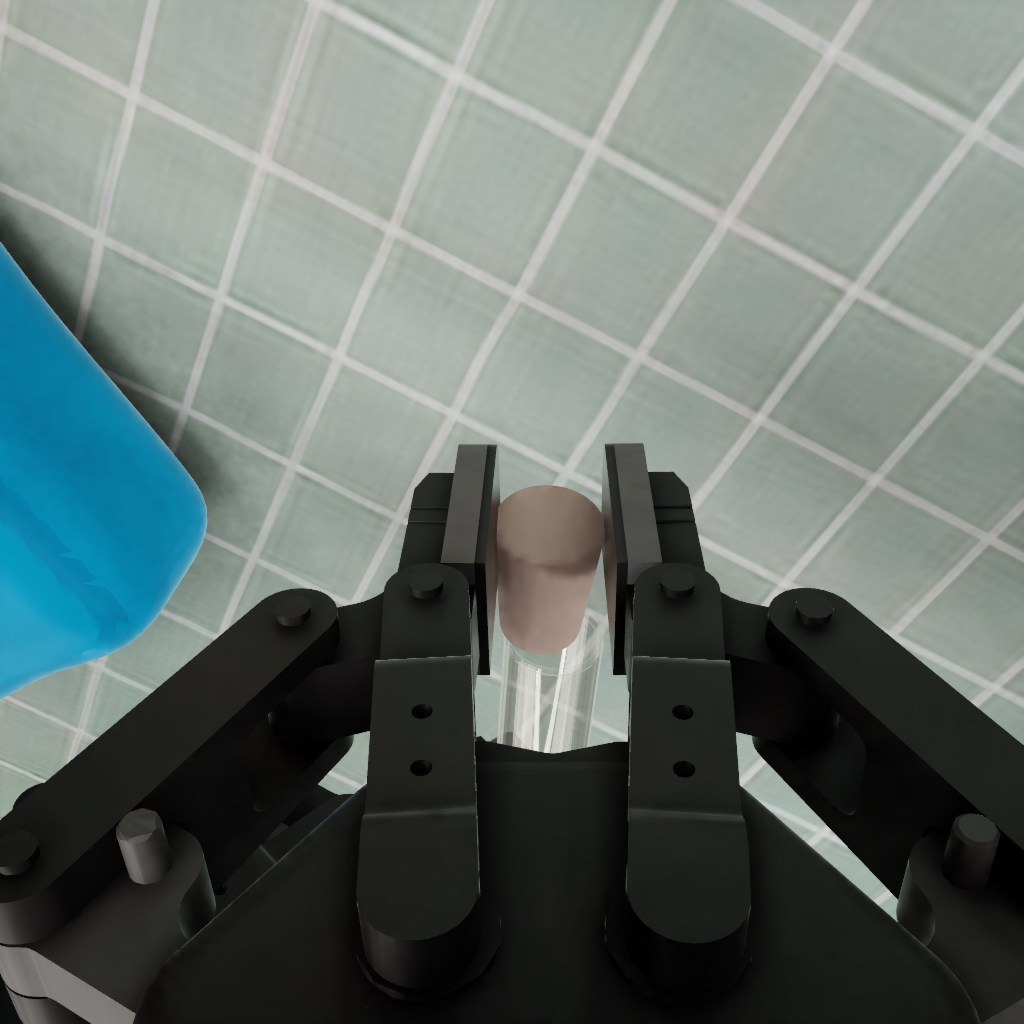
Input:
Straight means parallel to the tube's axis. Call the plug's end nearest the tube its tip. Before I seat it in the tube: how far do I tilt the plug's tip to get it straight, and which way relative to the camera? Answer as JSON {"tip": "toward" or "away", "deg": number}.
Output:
{"tip": "toward", "deg": 7}
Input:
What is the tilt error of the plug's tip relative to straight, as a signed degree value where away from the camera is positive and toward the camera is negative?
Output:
+7°
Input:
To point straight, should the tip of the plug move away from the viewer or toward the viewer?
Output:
toward
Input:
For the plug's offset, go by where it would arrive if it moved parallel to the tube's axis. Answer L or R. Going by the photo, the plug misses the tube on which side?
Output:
L
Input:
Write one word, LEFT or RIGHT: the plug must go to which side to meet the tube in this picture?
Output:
RIGHT
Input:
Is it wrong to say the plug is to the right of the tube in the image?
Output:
Yes
